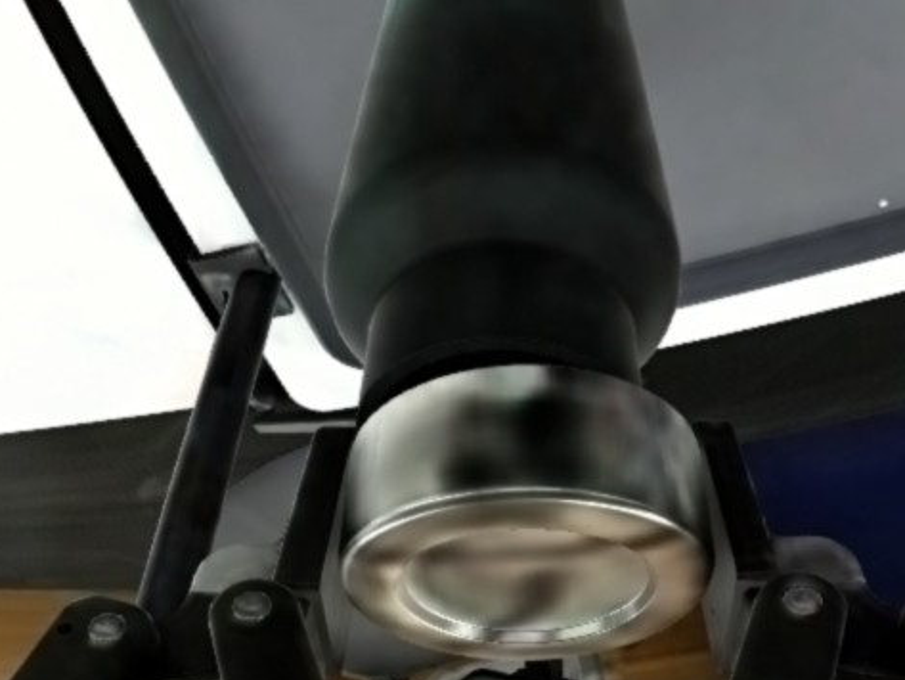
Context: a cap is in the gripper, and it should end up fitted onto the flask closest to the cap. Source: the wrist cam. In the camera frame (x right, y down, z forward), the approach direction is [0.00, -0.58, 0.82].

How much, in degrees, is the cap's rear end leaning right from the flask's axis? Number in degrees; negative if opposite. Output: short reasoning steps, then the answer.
Leading end at (525, 473)
20 mm back along its center line: (526, 582)
If it were straight, that would be at (526, 579)
The difference has a component of 0.1 px right
At about 6.72 px/mm, that's 0.1 / 6.72 = 0.0 mm
Its rear end leans asin(0.0 / 20) = 0° that way
Answer: 0
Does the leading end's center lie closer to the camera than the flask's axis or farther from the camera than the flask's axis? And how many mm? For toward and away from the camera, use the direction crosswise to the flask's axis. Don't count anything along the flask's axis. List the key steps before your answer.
Leading end at (525, 473), flask at (501, 439)
Gap along the axis ≈ 7.0 mm
Pushed straight on, it lands at (524, 440)
Its miss has a component of 1.2 px farther from the camera
Scale that way ≈ 3.69 px/mm
Offset = 1.2 / 3.69 = 0.3 mm
Answer: farther, 0.3 mm
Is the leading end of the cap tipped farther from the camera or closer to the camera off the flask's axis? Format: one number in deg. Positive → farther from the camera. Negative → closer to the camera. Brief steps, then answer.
Leading end at (525, 473)
20 mm back along its center line: (526, 582)
If it were straight, that would be at (526, 579)
The difference has a component of 3.2 px farther from the camera
At about 3.26 px/mm, that's 3.2 / 3.26 = 1.0 mm
Its rear end leans asin(1.0 / 20) = 3° that way, so its leading end points closer to the camera
Answer: -3
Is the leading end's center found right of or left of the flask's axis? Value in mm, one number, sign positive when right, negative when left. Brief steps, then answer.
Leading end at (525, 473), flask at (501, 439)
Gap along the axis ≈ 7.0 mm
Pushed straight on, it lands at (524, 440)
Its miss has a component of 23.4 px right
Scale that way ≈ 6.0 px/mm
Offset = 23.4 / 6.0 = 3.9 mm
Answer: 3.9
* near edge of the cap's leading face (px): (526, 361)
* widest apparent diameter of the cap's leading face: 350 px
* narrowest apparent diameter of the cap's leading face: 193 px
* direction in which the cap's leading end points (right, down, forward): [0.00, -0.62, 0.79]
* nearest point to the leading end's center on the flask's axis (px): (500, 472)
